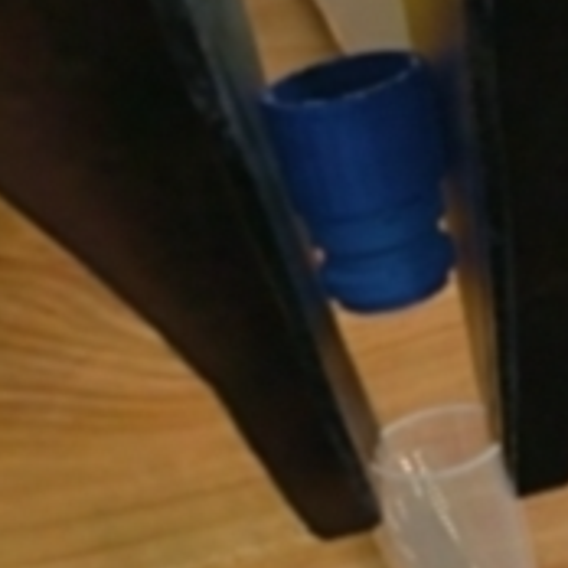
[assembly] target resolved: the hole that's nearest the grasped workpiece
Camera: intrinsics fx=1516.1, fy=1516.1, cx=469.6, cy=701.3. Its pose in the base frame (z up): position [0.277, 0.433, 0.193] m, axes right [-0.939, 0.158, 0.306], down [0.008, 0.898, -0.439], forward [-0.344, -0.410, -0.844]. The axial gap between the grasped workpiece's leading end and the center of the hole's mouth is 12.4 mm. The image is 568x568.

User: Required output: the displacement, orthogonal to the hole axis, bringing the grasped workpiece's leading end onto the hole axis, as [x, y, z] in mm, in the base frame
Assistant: [-0.1, 2.3, 1.5]

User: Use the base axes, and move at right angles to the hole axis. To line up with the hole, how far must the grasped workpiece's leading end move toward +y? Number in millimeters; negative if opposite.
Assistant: 2.3

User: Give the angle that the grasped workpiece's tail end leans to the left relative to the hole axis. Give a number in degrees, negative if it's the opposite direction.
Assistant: 0

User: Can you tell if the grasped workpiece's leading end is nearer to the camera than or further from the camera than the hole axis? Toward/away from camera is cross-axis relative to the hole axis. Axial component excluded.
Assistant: Further

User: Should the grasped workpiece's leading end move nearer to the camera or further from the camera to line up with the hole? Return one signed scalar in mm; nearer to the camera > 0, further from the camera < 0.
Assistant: 2.7
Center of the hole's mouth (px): (436, 440)
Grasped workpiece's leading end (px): (393, 290)
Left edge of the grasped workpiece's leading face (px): (327, 306)
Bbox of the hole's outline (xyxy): [370, 407, 503, 474]
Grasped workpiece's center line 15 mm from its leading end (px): (347, 100)
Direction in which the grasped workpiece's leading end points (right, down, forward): [0.20, 0.78, 0.59]
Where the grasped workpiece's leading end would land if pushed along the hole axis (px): (427, 428)
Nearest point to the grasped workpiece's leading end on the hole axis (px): (403, 301)
